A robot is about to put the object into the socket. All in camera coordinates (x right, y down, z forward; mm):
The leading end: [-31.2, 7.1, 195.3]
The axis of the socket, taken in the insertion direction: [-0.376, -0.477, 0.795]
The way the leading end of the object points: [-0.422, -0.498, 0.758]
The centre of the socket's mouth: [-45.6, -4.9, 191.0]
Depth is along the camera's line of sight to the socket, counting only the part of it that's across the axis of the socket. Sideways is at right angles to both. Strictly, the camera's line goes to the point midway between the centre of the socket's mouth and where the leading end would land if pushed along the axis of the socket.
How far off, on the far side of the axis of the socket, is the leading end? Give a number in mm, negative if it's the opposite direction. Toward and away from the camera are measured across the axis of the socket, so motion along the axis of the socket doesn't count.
15.3
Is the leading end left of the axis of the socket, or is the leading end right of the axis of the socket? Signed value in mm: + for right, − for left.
8.8
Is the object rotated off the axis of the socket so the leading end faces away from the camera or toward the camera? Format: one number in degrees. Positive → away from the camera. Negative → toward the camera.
-2.8
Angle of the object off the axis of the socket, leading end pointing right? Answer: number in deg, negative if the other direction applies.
-2.3
